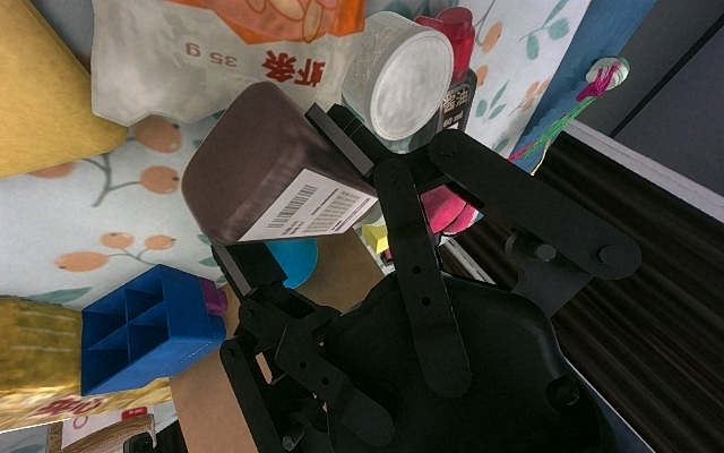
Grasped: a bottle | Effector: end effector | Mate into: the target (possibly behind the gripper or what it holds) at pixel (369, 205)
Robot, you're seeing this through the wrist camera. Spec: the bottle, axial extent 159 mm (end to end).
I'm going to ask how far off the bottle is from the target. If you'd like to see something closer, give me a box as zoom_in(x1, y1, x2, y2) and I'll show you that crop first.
zoom_in(240, 110, 420, 290)
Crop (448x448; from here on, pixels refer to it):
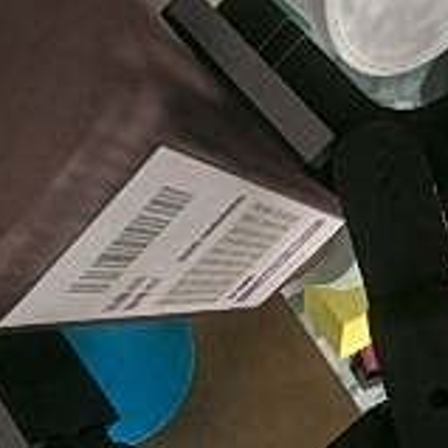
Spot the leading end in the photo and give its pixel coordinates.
(305, 230)
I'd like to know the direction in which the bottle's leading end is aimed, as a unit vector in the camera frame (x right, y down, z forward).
[0.31, 0.01, 0.95]
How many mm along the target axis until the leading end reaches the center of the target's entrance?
8.7 mm
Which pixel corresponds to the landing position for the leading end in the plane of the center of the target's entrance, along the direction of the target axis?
(317, 234)
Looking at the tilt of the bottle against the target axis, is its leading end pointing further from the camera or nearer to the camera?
further
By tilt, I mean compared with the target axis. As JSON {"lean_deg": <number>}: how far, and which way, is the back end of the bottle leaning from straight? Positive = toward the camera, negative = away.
{"lean_deg": 19}
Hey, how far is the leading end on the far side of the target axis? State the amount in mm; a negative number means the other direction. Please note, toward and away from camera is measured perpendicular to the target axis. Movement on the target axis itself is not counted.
3.1
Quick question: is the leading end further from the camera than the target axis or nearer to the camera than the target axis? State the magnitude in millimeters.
further, 3.1 mm
